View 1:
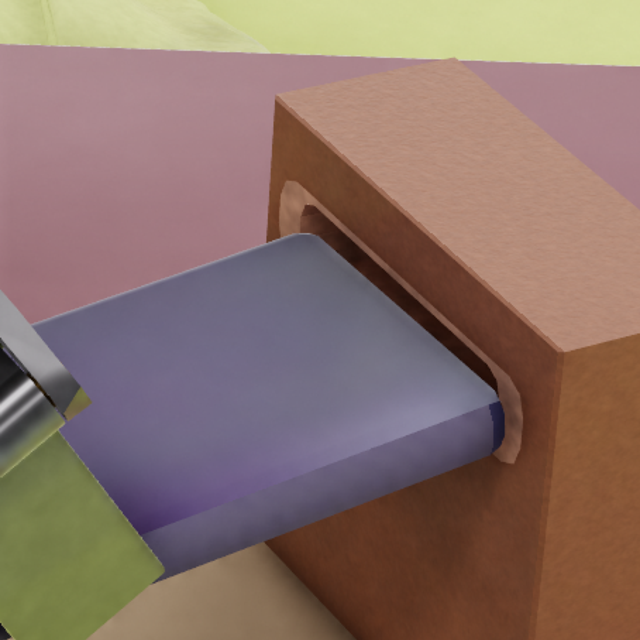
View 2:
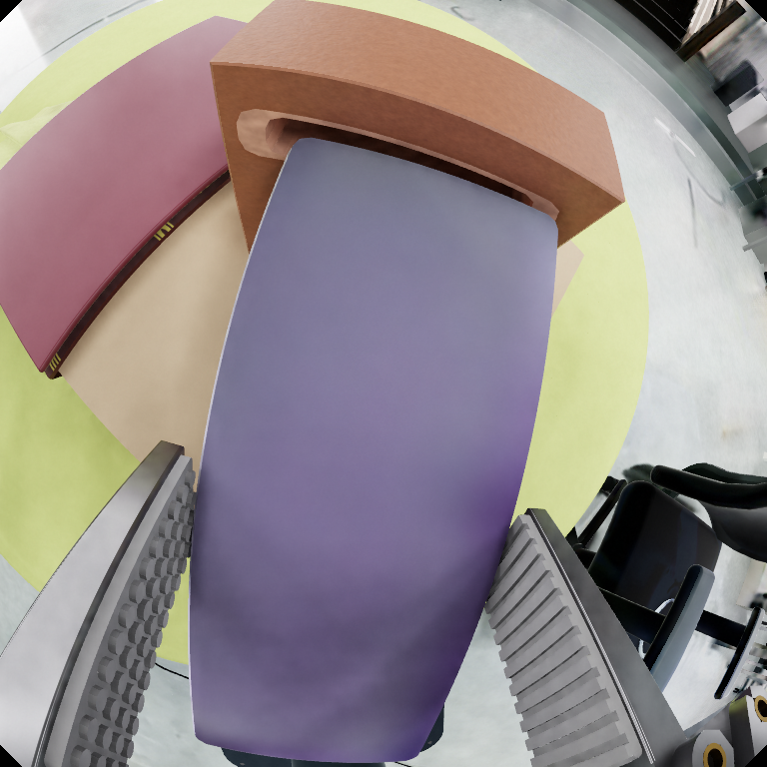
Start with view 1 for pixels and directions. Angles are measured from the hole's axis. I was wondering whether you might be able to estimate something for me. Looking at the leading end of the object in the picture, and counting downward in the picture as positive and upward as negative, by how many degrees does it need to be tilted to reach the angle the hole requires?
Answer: +6°
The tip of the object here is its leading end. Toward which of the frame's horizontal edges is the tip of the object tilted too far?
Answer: Toward the top edge
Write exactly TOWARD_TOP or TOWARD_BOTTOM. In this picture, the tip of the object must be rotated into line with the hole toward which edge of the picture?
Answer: TOWARD_BOTTOM
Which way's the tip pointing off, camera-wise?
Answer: Toward the camera.
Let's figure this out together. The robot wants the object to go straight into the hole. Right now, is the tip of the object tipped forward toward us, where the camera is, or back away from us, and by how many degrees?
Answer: Forward toward us, 3 degrees.
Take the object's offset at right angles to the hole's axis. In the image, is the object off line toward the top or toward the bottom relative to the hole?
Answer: Toward the bottom
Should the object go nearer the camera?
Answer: No
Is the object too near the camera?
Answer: Yes
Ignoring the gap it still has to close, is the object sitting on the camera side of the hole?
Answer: Yes
